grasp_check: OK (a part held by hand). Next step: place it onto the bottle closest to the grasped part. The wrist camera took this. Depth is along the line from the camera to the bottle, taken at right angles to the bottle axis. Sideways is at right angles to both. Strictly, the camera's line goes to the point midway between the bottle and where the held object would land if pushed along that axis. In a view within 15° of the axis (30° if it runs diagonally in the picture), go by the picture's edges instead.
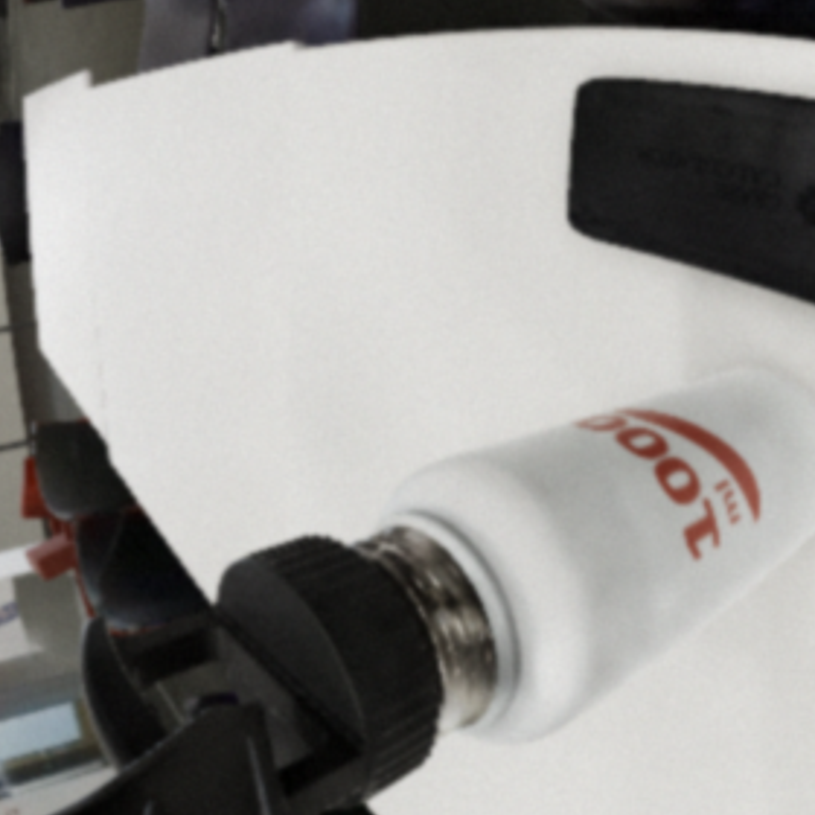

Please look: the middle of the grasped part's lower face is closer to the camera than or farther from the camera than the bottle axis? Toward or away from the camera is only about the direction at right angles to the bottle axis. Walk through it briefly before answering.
Leading end at (350, 657), bottle at (376, 648)
Gap along the axis ≈ 10.7 mm
Pushed straight on, it lands at (383, 643)
Its miss has a component of 8.3 px closer to the camera
Scale that way ≈ 1.77 px/mm
Offset = 8.3 / 1.77 = 4.7 mm
=> Closer

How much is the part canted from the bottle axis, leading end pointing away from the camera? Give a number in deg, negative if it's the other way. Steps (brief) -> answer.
If it were straight, the part would be seen about 64° from end-on
It's seen about 62° from end-on
Its tail end leans 64 - 62 = 2° closer to the camera, so its leading end points farther from the camera
=> 2

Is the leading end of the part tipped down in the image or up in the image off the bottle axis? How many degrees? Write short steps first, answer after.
Leading end at (350, 657)
50 mm back along its center line: (177, 735)
If it were straight, that would be at (171, 725)
The difference has a component of 11.5 px down in the image
At about 4.21 px/mm, that's 11.5 / 4.21 = 2.7 mm
Its tail end leans asin(2.7 / 50) = 3° that way, so its leading end points up in the image
=> Up, 3°
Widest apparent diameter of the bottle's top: 209 px
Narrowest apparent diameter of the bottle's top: 102 px
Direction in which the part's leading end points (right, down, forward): [0.84, -0.24, 0.49]
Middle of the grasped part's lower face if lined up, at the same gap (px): (343, 662)
